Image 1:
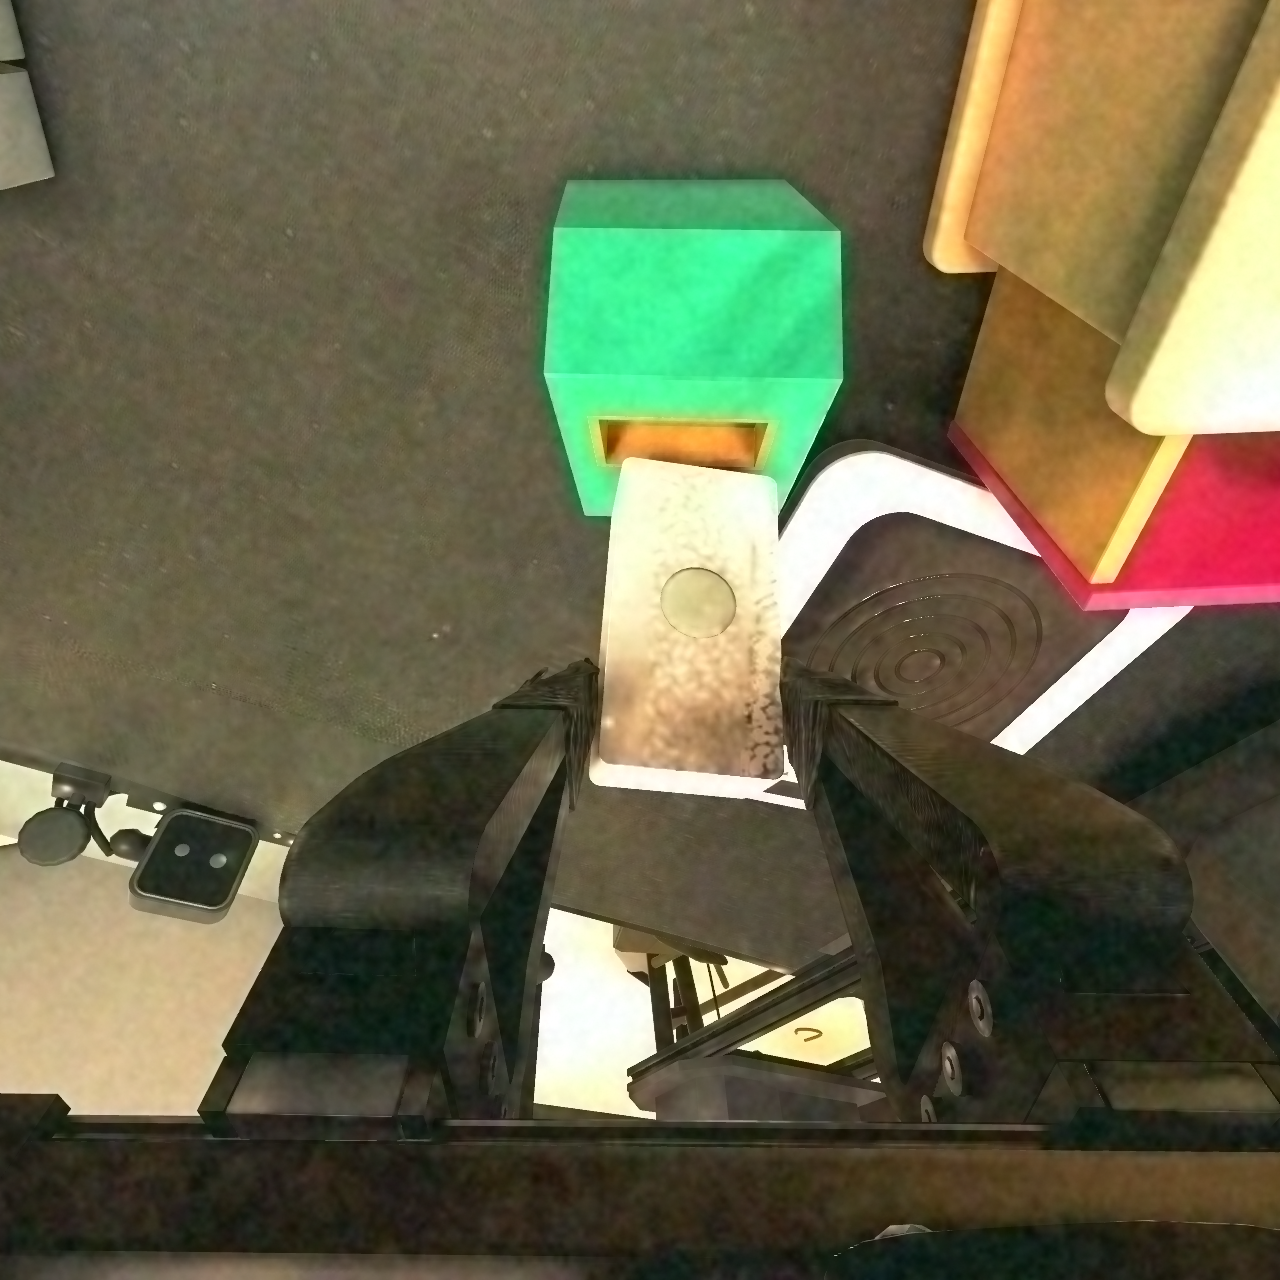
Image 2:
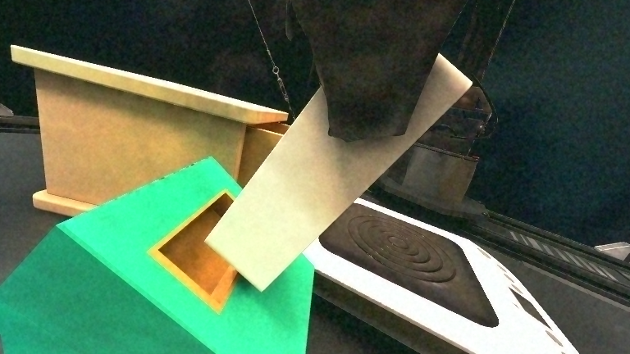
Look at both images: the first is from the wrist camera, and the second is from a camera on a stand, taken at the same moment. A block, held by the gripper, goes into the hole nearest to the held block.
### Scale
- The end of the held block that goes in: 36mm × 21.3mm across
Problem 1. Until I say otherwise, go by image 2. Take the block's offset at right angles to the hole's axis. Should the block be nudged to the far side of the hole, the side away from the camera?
No
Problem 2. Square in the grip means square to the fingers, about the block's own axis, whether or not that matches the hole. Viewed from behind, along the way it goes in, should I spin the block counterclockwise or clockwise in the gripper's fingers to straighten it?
counterclockwise
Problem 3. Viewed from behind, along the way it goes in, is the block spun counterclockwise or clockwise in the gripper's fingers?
clockwise
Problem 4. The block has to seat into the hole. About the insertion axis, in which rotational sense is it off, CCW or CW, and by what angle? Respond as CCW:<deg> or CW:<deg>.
CW:9.5
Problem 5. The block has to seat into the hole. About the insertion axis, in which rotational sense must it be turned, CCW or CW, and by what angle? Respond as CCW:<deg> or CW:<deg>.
CCW:9.5
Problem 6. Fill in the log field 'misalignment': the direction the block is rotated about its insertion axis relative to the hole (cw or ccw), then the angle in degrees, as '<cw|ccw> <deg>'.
cw 9.5
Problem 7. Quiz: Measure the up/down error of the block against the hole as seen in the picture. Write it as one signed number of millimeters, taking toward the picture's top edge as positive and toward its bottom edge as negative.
-7.6 mm
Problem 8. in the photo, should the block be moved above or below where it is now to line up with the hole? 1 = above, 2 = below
1
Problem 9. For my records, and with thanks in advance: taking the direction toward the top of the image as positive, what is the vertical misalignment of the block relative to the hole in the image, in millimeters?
-7.6 mm
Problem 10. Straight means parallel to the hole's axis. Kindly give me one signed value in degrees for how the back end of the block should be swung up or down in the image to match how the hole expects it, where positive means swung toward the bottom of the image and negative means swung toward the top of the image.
+11.7°
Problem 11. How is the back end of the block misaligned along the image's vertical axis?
Tilted up
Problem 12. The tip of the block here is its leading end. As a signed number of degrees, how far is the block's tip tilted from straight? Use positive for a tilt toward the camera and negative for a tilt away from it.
-4.3°
